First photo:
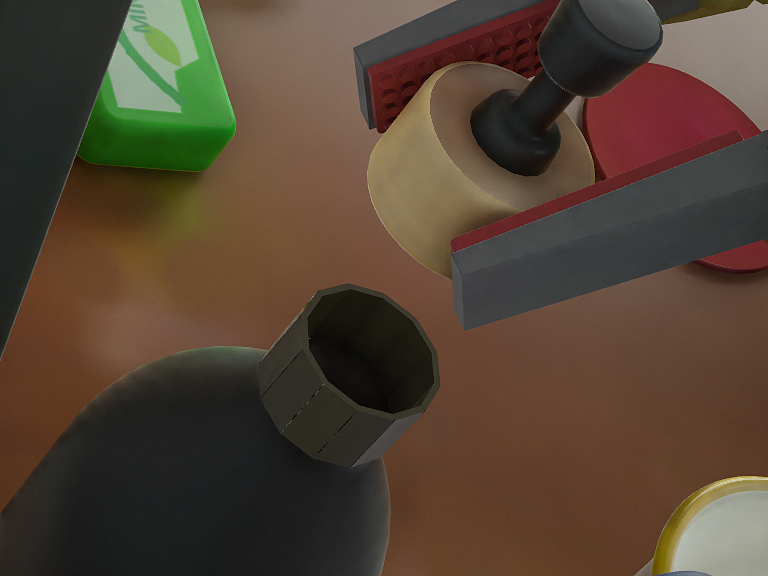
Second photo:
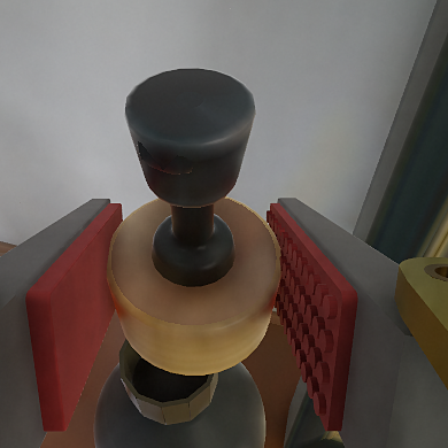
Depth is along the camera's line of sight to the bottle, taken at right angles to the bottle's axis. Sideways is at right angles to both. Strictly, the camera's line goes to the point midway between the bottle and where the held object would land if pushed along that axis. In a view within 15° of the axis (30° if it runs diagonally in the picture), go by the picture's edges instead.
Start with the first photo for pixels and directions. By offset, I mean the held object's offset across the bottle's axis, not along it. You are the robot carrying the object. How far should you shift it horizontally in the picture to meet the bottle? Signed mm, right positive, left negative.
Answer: +7 mm

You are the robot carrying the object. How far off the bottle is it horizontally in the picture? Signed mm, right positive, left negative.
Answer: -7 mm

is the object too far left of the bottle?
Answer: yes

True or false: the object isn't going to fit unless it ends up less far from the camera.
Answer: True

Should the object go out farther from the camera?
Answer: No

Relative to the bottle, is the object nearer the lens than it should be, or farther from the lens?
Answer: Farther
